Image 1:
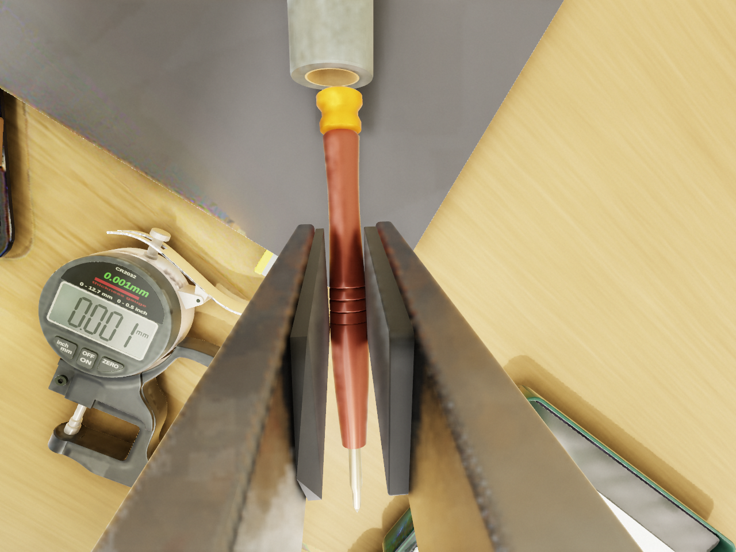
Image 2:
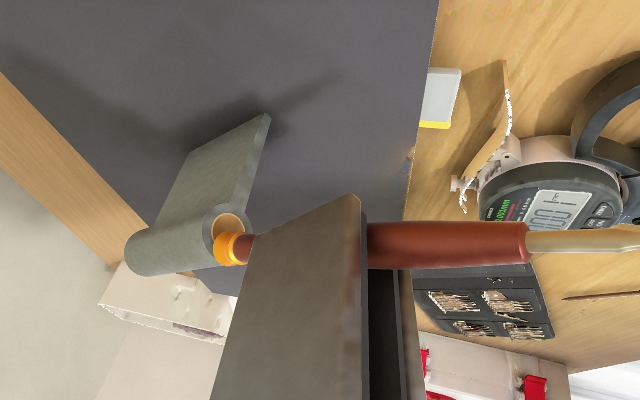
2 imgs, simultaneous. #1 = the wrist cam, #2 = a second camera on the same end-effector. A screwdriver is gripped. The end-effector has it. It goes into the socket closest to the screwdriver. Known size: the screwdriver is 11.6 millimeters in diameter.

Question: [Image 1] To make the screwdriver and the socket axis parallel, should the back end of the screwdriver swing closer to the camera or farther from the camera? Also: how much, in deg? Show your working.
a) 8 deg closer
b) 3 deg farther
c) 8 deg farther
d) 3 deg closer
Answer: Leading end at [339, 95]
50 mm back along its center line: [347, 292]
If it were straight, that would be at [342, 288]
The difference has a component of 5.8 px closer to the camera
At about 0.85 px/mm, that's 5.8 / 0.85 = 6.8 mm
Its back end leans asin(6.8 / 50) = 8° that way, so its leading end points farther from the camera
=> c
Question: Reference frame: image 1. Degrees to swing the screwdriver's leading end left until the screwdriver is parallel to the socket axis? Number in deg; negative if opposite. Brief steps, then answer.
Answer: Leading end at [339, 95]
50 mm back along its center line: [347, 292]
If it were straight, that would be at [342, 288]
The difference has a component of 4.7 px right
At about 3.72 px/mm, that's 4.7 / 3.72 = 1.3 mm
Its back end leans asin(1.3 / 50) = 1° that way, so its leading end points left
=> -1
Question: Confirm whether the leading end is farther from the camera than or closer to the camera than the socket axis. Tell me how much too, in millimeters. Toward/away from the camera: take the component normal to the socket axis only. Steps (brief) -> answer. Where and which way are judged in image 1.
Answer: Image 1: leading end at [339, 95], socket at [332, 78]
Image 2: leading end at [227, 248], socket at [228, 232]
Let g be the gap along the axis, d the offset away from image 1's camera, and s the offset to the right in image 1
s ≈ 1.7 mm
In image 1 it looks 3.7 mm out along the axis: 0.95 g + 0.3 d = 3.7
In image 2 it looks 5.0 mm across the axis (down is positive): -0.75 d - 0.66 s = 5.0
Solving: g = 6.5 mm, d = -8.2 mm
=> closer, 8.2 mm
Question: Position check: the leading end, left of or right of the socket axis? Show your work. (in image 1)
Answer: Leading end at [339, 95], socket at [332, 78]
Gap along the axis ≈ 6.4 mm
Pushed straight in, it lands at [338, 67]
Its miss has a component of 6.6 px right
Scale that way ≈ 3.87 px/mm
Offset = 6.6 / 3.87 = 1.7 mm
=> right
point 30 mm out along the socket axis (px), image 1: [334, 191]
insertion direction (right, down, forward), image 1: [0.00, -0.98, -0.19]
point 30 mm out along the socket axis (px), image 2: [287, 218]
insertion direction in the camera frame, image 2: [-0.76, 0.20, 0.62]
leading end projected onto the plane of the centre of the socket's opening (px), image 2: [216, 250]
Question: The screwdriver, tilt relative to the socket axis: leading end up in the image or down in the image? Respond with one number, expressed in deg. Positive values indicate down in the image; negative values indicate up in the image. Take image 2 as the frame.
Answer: -5
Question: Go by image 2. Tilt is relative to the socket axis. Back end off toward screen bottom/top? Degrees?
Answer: Toward screen bottom, 5°
